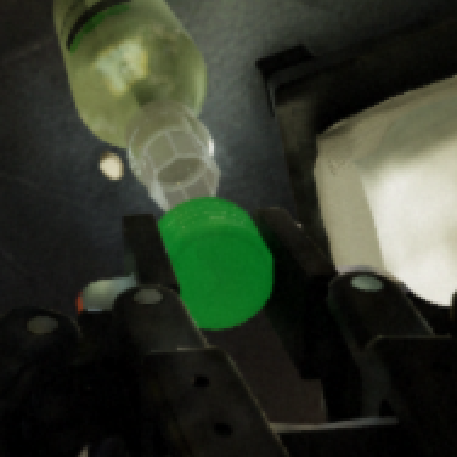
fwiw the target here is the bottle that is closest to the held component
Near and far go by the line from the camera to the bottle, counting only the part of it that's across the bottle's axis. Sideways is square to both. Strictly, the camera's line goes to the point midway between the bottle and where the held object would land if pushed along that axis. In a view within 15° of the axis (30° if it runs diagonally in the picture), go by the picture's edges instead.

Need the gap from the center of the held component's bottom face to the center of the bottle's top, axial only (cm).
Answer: 3.2 cm
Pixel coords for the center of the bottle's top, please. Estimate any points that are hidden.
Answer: (185, 184)
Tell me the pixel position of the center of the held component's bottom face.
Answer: (202, 244)
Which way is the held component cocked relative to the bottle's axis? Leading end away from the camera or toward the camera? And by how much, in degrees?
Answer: Away, 12°
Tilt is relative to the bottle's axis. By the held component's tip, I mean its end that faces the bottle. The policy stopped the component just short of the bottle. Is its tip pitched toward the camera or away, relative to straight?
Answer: Its tip is pitched away from the camera.
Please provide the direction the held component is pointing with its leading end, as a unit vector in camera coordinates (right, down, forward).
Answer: [-0.01, -0.31, 0.95]
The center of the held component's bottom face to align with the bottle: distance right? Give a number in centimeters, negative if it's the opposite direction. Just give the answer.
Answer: 0.2
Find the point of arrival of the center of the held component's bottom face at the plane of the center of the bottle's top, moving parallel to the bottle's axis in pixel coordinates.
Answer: (172, 175)
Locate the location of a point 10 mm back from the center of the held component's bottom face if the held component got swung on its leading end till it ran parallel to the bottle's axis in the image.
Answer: (214, 271)
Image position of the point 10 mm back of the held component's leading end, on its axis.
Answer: (210, 263)
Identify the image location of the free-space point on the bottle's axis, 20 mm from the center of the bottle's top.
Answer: (204, 225)
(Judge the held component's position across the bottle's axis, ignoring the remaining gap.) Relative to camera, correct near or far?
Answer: Far
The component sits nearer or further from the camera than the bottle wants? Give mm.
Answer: Nearer, 4 mm.
